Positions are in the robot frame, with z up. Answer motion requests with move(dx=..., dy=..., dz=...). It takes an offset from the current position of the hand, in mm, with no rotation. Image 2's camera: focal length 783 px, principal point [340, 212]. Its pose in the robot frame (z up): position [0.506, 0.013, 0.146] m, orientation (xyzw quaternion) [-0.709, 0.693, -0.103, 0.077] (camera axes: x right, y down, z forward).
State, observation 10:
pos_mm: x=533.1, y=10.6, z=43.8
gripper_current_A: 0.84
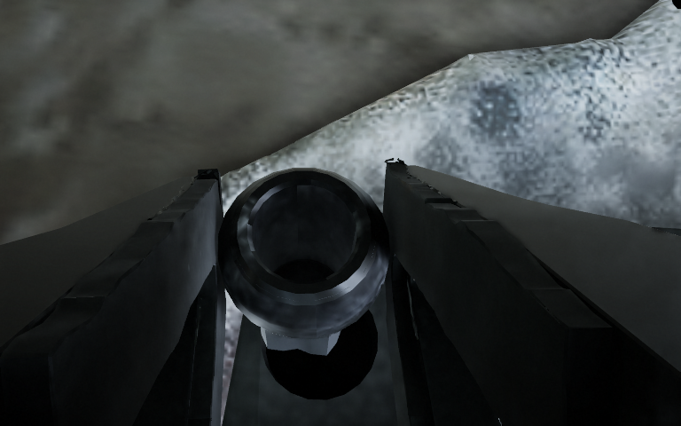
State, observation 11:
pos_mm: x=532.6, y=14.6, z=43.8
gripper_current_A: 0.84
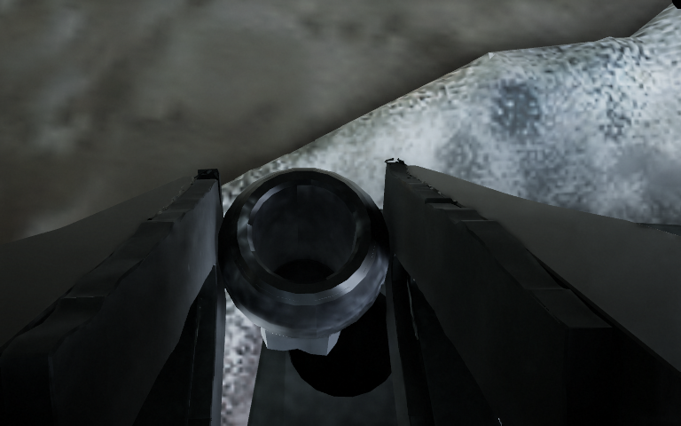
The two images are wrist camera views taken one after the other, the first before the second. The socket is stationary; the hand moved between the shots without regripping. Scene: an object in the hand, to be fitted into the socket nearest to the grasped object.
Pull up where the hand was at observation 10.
x=533.1, y=10.6, z=43.8
